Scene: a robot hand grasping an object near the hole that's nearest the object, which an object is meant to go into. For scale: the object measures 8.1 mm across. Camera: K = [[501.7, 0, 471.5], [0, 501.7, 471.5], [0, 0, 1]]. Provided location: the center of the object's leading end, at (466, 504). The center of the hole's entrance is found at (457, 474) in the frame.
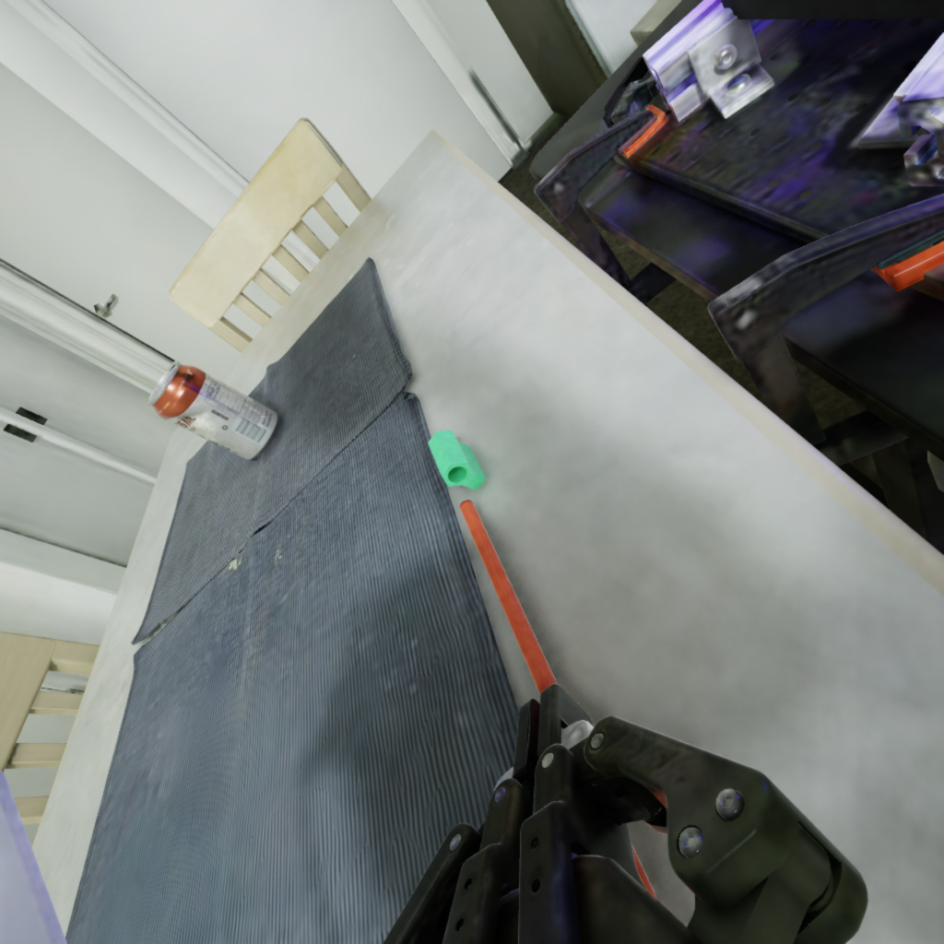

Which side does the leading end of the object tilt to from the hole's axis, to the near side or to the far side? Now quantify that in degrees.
0 deg
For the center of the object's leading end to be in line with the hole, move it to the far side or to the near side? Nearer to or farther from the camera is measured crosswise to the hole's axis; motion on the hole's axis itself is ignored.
near side
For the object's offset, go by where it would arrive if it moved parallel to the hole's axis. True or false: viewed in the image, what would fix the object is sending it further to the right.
True
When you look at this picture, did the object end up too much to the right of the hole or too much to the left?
left
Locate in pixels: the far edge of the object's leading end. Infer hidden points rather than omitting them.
(468, 509)
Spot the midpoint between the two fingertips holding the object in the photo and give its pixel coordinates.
(555, 712)
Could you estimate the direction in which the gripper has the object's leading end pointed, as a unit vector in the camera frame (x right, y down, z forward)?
[-0.30, -0.60, 0.74]
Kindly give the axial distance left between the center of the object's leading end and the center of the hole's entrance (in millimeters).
21 mm
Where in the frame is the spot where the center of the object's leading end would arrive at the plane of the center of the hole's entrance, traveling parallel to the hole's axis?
(456, 482)
